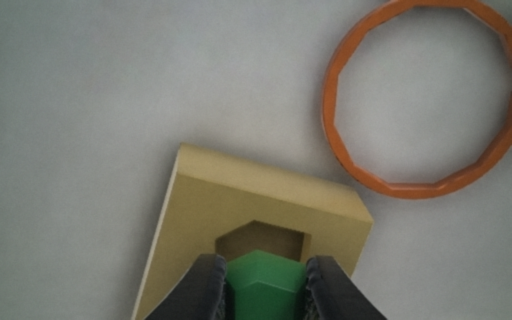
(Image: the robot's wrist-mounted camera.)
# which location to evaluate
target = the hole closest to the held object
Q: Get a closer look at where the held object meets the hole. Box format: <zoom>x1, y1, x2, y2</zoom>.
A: <zoom>150, 150, 320, 320</zoom>
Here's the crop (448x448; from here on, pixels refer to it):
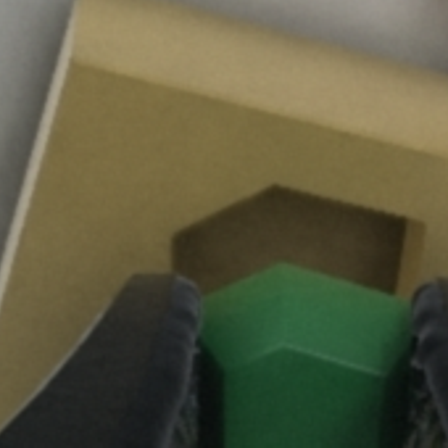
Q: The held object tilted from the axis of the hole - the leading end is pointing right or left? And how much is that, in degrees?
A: right, 4°
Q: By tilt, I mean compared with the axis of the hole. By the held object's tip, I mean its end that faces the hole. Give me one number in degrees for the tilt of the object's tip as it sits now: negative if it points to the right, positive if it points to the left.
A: -4°
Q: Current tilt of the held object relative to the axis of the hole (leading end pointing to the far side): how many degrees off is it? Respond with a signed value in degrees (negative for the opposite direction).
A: 10
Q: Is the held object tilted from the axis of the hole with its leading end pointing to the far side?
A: yes
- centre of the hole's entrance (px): [291, 294]
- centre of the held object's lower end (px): [299, 345]
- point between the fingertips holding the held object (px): [303, 378]
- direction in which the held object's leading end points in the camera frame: [0.01, -0.18, 0.98]
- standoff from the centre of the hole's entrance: 7.9 mm
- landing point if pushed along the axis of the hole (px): [291, 297]
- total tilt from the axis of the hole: 11°
